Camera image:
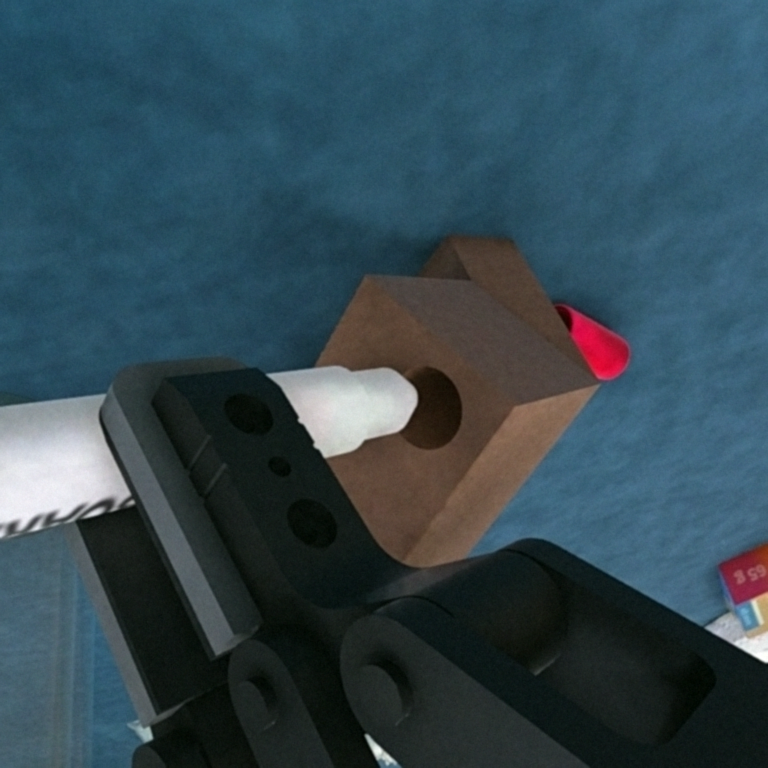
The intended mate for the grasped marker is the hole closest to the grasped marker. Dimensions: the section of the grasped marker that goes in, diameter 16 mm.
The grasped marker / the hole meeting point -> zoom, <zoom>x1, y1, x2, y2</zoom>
<zoom>290, 260, 520, 490</zoom>
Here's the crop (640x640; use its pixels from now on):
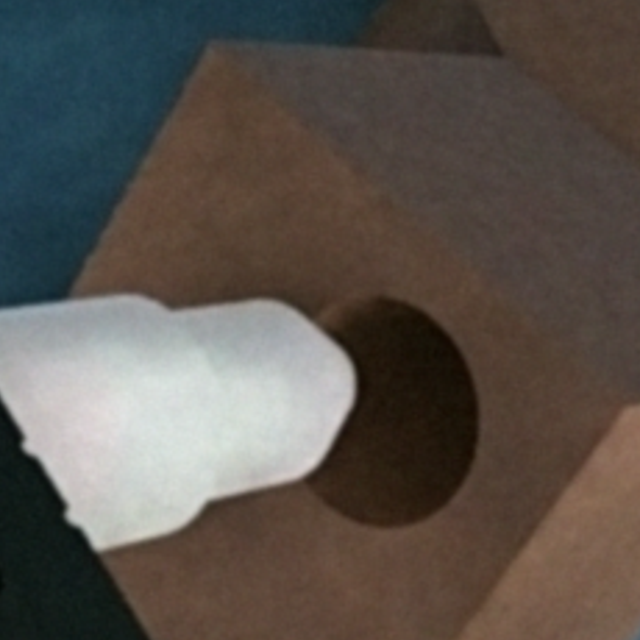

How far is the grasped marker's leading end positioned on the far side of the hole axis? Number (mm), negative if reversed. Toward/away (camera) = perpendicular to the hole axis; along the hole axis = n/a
2.7

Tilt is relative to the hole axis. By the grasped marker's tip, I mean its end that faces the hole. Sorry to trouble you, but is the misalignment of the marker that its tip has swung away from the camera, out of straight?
No
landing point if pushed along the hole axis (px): [339, 378]
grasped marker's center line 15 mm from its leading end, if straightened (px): [200, 403]
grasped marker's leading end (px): [323, 380]
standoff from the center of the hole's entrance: 2.1 mm
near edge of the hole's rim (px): [477, 392]
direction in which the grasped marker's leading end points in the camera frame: [0.67, -0.11, 0.73]
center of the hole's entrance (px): [376, 412]
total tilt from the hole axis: 8°
